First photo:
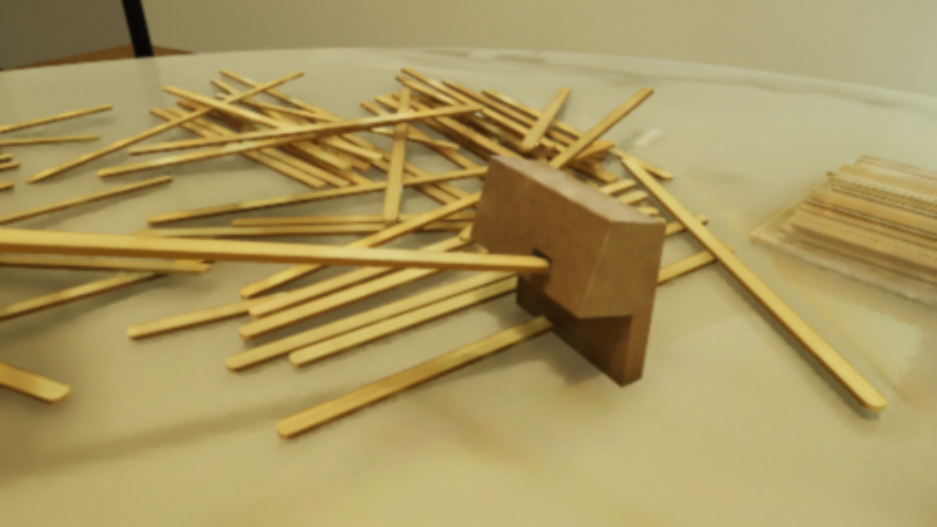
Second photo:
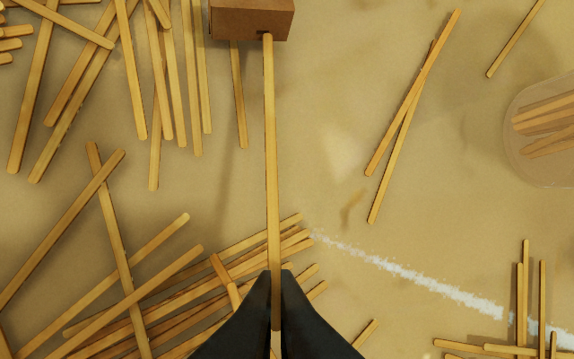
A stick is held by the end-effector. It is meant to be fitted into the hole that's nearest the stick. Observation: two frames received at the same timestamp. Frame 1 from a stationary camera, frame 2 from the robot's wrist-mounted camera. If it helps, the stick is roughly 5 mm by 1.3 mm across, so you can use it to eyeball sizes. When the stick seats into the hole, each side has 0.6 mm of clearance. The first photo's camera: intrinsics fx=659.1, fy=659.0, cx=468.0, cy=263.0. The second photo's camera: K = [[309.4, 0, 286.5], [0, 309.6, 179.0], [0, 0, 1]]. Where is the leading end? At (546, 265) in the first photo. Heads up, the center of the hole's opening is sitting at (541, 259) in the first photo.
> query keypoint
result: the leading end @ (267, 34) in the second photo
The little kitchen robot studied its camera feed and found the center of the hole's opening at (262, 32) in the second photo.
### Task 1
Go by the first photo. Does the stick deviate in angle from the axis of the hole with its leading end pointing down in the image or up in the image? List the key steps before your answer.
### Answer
Leading end at (546, 265)
50 mm back along its center line: (284, 253)
If it were straight, that would be at (295, 264)
The difference has a component of 11.3 px up in the image
At about 6.6 px/mm, that's 11.3 / 6.6 = 1.7 mm
Its rear end leans asin(1.7 / 50) = 2° that way, so its leading end points down in the image
So: Down
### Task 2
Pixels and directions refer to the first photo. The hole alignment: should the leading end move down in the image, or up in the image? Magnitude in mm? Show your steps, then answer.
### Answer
Leading end at (546, 265), hole at (541, 259)
Gap along the axis ≈ 0.8 mm
Pushed straight in, it lands at (548, 265)
Its miss has a component of 5.9 px down in the image
Scale that way ≈ 5.14 px/mm
Offset = 5.9 / 5.14 = 1.1 mm
So: 1.1 mm up
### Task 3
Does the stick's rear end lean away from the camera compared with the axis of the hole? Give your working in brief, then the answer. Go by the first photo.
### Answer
If it were straight, the stick would be seen about 47° from end-on
It's seen about 54° from end-on
Its rear end leans 54 - 47 = 7° away from the camera, so its leading end points toward the camera
So: Yes
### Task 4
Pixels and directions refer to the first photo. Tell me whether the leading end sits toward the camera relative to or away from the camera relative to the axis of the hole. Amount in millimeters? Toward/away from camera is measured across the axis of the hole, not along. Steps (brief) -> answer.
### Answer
The first photo: leading end at (546, 265), hole at (541, 259)
The second photo: leading end at (267, 34), hole at (262, 32)
Let g be the gap along the axis, d the offset away from the first photo's camera, and s the offset downward in the first photo
s ≈ 1.1 mm
In the first photo it looks -0.9 mm out along the axis: 0.74 g + 0.67 d = -0.9
In the second photo it looks 2.4 mm across the axis (right is positive): -0.99 d + 0.16 s = 2.4
Solving: g = 0.8 mm, d = -2.2 mm
So: 2.2 mm toward
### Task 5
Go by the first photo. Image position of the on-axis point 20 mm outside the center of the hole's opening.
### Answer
(457, 258)
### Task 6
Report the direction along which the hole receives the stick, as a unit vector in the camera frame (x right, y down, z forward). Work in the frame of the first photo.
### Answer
[0.81, 0.00, 0.59]
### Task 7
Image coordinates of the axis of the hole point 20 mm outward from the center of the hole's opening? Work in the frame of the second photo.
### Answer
(267, 66)
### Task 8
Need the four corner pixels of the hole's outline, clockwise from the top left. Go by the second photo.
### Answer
(256, 30), (268, 30), (268, 34), (255, 34)
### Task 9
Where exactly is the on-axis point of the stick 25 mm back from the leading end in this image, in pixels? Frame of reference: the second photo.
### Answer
(268, 76)
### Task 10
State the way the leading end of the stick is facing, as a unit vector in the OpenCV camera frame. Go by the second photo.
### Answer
[-0.04, -0.95, 0.32]
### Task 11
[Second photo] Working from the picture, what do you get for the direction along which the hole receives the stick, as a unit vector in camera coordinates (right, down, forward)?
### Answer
[-0.16, -0.94, 0.31]
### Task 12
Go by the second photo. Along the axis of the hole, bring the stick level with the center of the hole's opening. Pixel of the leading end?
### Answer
(267, 32)
